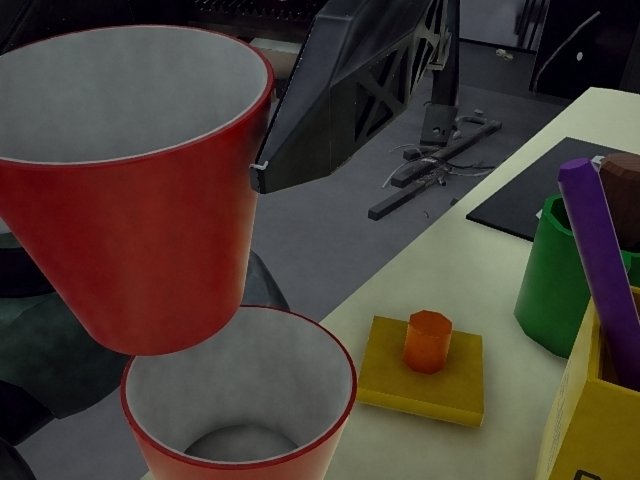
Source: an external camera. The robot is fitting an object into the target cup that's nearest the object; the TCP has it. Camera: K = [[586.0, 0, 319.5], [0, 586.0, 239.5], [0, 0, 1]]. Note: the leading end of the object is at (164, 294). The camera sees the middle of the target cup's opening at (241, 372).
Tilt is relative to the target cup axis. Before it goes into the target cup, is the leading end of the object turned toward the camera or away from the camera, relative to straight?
away
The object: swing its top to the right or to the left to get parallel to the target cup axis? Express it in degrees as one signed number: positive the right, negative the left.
6
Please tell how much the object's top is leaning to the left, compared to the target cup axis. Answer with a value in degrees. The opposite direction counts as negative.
6
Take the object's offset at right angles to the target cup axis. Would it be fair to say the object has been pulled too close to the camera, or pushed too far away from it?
pushed
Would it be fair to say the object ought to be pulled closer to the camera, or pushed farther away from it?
pulled
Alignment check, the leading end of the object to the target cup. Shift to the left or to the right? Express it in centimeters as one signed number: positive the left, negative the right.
-1.7
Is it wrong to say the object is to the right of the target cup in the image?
Yes
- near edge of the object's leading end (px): (163, 356)
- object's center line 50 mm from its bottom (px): (112, 81)
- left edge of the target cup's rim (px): (128, 382)
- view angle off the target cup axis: 48°
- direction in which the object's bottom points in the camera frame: [0.00, 0.77, 0.64]
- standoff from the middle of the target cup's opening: 1.9 cm
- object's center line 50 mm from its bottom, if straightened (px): (146, 64)
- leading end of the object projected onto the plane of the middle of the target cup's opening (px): (169, 358)
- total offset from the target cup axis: 1.8 cm
